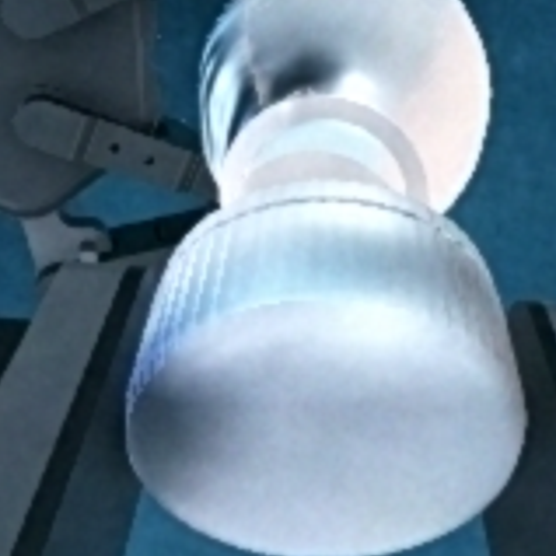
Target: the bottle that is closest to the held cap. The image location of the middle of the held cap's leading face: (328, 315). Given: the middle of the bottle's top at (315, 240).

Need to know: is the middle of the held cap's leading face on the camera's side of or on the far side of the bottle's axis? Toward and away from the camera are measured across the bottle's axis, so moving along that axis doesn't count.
Camera's side
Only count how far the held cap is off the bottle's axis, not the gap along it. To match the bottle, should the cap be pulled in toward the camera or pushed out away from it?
Pushed out
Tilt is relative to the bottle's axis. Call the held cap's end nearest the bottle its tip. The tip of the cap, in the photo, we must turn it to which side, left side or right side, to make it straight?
right
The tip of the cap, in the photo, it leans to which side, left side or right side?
left
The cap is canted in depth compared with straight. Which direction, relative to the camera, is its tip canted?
Toward the camera
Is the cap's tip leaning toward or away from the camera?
It's leaning toward the camera.
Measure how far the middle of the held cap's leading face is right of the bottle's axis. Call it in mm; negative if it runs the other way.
3.0
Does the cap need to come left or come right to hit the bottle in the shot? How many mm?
Left, 3.0 mm
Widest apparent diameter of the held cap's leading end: 335 px
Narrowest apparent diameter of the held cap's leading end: 244 px
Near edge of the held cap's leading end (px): (360, 179)
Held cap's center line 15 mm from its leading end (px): (325, 440)
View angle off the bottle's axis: 23.3°
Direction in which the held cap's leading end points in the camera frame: [-0.02, -0.63, 0.78]
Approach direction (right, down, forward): [0.03, -0.40, 0.92]
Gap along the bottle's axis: 31.1 mm
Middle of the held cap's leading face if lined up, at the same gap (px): (288, 361)
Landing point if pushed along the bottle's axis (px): (344, 204)
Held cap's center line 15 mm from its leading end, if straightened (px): (315, 402)
